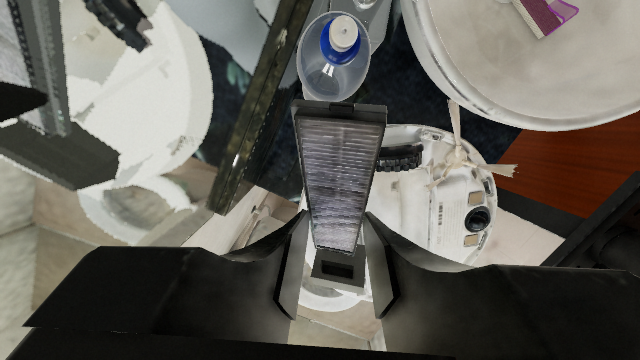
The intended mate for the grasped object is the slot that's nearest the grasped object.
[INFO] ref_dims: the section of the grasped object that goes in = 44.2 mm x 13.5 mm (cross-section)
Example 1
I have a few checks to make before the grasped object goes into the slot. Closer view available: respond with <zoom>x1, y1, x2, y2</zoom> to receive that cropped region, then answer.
<zoom>230, 130, 460, 360</zoom>
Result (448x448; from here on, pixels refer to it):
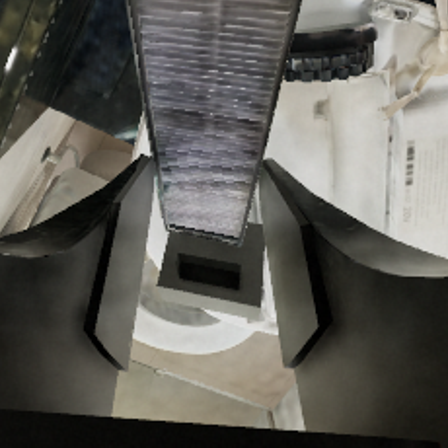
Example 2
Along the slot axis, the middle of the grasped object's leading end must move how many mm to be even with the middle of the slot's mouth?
Can't tell exactly at this size: roughly 83 to 115 mm. A closer look would help.
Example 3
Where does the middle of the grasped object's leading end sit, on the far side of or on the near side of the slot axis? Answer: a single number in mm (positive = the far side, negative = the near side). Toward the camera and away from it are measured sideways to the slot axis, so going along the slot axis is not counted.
-10
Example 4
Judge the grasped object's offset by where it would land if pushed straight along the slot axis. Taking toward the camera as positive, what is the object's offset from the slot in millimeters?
10 mm
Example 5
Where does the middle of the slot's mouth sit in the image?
(207, 270)
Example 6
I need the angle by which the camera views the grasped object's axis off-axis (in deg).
23
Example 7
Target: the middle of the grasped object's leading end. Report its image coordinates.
(200, 226)
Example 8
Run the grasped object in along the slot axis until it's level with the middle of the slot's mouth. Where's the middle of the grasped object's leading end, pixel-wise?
(207, 285)
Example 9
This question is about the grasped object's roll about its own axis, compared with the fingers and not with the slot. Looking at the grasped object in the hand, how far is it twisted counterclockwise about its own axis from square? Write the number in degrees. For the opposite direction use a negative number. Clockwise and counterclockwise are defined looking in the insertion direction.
-10
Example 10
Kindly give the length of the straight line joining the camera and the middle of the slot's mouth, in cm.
30.9 cm
